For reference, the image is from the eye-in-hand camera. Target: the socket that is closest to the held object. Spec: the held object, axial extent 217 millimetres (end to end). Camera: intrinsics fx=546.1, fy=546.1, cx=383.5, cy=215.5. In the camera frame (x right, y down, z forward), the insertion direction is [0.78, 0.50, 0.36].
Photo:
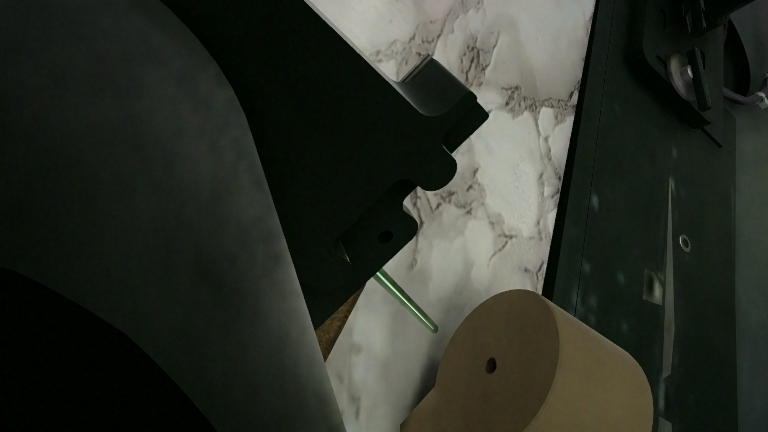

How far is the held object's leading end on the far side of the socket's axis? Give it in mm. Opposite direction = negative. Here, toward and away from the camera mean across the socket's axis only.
7
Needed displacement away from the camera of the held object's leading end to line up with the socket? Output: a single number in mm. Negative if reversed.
-7
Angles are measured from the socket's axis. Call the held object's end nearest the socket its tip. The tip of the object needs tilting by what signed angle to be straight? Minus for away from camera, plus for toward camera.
-9°
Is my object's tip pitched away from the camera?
No.
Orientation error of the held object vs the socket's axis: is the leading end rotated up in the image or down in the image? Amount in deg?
Down, 13°
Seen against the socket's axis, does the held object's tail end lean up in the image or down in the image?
Up
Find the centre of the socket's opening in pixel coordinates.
[490, 365]
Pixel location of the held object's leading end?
[437, 331]
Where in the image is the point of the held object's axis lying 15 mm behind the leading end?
[398, 295]
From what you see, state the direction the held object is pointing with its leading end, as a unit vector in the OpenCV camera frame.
[0.71, 0.68, 0.18]
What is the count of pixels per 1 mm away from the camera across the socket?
2.4
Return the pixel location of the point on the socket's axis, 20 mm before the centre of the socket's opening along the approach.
[434, 334]
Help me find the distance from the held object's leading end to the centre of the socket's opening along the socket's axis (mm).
15 mm
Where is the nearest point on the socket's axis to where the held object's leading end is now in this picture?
[448, 342]
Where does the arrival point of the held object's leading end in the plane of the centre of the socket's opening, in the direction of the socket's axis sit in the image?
[477, 354]
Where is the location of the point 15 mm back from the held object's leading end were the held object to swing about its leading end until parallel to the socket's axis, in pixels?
[393, 307]
